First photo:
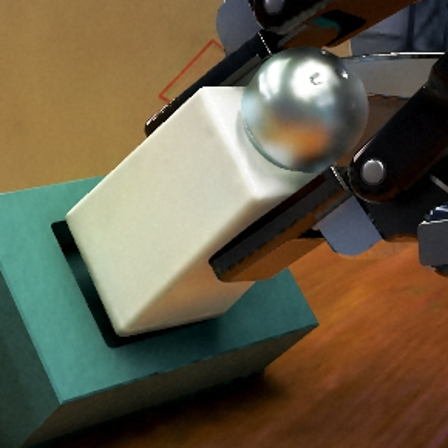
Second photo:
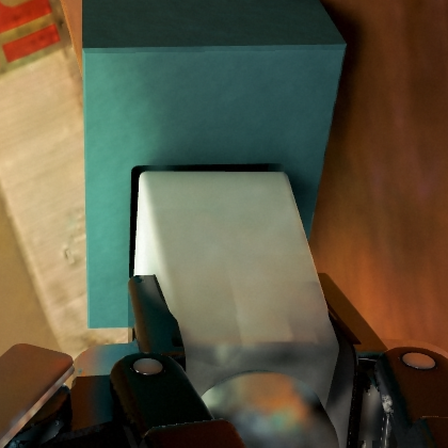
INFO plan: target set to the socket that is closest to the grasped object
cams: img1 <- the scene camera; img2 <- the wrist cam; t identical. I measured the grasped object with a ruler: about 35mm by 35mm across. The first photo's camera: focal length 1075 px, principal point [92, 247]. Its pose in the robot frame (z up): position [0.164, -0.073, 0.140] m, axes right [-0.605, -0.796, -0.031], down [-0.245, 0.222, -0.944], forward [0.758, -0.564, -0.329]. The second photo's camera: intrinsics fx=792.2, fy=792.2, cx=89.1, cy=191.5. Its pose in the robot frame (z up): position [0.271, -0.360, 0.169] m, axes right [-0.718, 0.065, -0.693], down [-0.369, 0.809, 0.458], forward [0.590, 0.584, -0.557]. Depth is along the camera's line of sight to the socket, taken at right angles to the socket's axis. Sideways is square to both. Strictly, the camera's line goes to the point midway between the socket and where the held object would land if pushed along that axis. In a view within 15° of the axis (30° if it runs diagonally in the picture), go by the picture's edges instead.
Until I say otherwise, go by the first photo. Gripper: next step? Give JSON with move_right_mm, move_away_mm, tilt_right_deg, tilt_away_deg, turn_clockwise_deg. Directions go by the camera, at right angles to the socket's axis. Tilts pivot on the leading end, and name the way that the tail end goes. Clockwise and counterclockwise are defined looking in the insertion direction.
{"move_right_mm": -0.6, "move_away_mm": 0.1, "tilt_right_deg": -3, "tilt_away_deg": -4, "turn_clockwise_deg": -2}

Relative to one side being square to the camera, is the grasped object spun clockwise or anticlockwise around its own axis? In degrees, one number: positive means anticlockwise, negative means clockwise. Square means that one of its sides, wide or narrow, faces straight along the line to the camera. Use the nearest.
-27

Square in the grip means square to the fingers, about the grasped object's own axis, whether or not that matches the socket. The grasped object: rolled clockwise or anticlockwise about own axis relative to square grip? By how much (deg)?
Clockwise, 1°
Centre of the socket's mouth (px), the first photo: [136, 271]
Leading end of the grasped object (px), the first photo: [143, 267]
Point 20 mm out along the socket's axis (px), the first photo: [172, 231]
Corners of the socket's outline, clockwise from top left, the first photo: [48, 223], [161, 200], [222, 317], [108, 350]
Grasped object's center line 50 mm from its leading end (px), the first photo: [257, 155]
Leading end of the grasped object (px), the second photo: [206, 231]
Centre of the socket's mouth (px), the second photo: [203, 225]
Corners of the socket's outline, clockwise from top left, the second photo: [131, 165], [285, 163], [267, 278], [128, 280]
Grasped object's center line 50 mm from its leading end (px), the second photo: [243, 376]
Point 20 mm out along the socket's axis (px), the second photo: [214, 279]
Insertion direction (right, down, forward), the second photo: [-0.01, -0.58, 0.81]
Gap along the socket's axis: 3 mm
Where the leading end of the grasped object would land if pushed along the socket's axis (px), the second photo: [205, 224]
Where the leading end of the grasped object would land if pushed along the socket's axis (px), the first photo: [138, 272]
